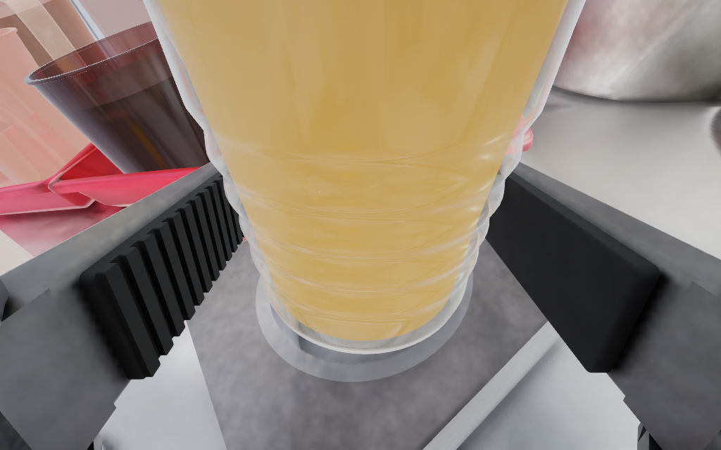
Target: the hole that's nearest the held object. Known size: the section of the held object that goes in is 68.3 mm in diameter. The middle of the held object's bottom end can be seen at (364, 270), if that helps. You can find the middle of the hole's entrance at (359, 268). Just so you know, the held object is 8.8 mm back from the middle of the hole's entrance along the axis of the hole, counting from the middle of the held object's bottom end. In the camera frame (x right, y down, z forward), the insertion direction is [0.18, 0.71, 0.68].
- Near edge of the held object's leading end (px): (391, 354)
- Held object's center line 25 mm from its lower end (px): (364, 209)
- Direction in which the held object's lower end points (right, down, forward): [0.01, 0.81, 0.59]
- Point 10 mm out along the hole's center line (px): (354, 251)
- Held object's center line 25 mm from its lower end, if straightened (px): (349, 217)
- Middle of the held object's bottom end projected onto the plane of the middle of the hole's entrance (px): (368, 285)
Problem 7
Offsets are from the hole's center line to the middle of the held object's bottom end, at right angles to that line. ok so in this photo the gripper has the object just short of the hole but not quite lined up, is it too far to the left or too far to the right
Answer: too far to the right
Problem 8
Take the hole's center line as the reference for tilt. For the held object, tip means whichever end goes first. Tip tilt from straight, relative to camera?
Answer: 5.8° toward the camera.
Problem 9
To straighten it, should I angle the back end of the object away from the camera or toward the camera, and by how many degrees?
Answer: Toward the camera, 5.8 degrees
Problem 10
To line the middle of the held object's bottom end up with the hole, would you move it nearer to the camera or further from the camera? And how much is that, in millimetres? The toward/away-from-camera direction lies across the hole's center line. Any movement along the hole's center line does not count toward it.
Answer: Further, 8.7 mm
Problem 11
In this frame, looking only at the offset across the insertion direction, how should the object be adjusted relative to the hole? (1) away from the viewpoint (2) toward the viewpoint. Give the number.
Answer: 1
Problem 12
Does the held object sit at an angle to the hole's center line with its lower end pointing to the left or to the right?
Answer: Left
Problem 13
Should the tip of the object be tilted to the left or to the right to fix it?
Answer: The tip should be tilted to the right.
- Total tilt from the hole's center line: 12.6°
